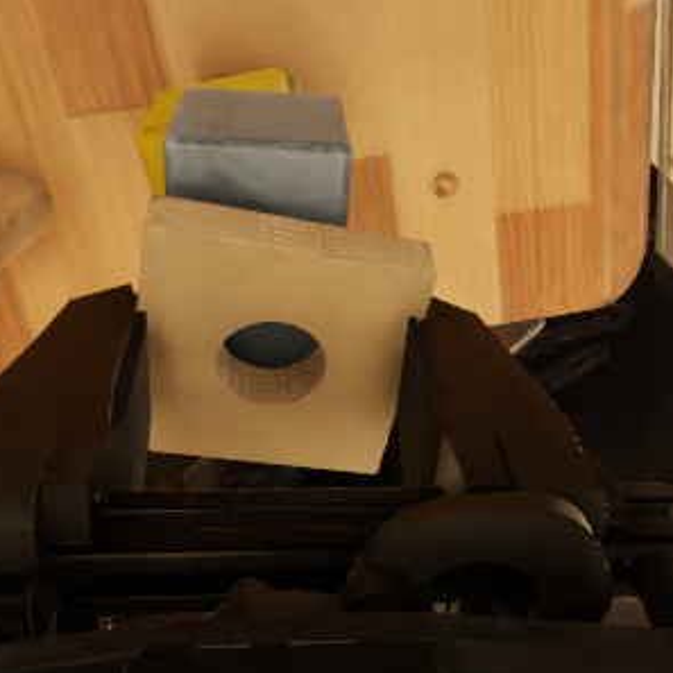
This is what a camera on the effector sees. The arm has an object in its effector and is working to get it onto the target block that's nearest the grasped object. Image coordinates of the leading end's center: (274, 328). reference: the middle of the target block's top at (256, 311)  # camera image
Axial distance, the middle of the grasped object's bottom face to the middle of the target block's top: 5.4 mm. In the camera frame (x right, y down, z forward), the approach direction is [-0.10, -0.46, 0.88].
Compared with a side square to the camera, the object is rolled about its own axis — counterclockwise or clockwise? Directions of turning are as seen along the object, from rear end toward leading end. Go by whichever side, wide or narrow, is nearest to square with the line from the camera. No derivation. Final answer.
Clockwise
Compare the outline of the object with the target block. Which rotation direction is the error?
Clockwise
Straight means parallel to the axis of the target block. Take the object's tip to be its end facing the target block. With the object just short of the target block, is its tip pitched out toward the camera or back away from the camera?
Out toward the camera
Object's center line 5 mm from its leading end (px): (273, 347)
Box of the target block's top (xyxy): [161, 136, 355, 453]
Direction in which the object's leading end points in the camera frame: [-0.10, -0.56, 0.82]
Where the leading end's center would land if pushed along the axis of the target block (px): (274, 311)
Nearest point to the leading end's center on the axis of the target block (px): (255, 327)
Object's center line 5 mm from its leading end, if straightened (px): (273, 344)
